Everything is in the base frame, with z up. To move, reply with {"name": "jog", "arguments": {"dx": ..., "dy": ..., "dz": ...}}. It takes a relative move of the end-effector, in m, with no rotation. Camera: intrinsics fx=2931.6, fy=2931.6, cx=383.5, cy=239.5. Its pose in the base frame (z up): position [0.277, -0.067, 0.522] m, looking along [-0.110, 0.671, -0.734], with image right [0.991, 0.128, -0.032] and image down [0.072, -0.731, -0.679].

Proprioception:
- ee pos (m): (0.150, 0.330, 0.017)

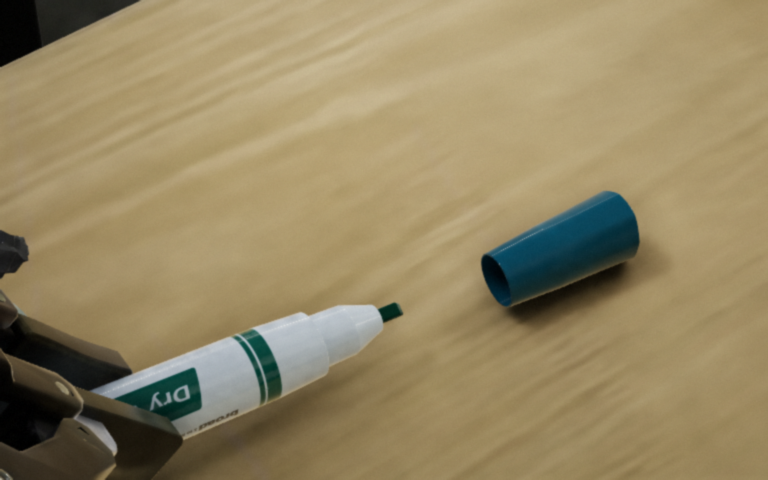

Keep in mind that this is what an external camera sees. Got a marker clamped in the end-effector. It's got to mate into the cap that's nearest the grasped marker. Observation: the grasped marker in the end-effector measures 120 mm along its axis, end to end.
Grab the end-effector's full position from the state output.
(0.150, 0.330, 0.017)
